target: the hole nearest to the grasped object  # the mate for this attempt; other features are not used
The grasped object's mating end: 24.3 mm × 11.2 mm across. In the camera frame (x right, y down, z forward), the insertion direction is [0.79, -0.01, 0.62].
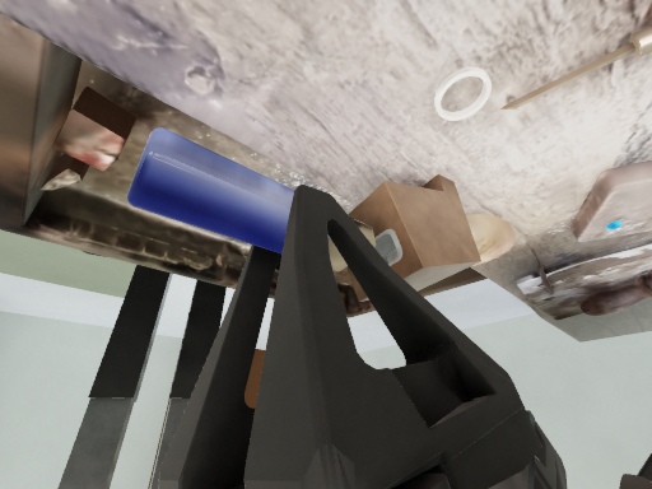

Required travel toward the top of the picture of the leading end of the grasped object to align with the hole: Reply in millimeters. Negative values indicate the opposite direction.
-3.1
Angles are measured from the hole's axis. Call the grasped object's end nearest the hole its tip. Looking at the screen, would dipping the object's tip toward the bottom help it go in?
No
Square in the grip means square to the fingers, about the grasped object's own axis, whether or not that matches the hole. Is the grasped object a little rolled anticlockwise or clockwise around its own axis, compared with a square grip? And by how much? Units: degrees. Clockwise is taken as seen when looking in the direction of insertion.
1.3 deg anticlockwise
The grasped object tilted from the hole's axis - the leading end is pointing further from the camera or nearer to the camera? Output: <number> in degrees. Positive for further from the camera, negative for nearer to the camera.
-0.5
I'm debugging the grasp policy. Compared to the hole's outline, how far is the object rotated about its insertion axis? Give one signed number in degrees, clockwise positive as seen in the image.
-3.7°
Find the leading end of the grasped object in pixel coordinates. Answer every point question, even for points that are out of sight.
[355, 250]
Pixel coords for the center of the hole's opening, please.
[374, 256]
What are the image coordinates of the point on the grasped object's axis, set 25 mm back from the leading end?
[307, 230]
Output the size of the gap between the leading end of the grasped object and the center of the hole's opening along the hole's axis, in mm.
11.9
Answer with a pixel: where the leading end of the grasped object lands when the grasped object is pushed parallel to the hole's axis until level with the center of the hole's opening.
[375, 249]
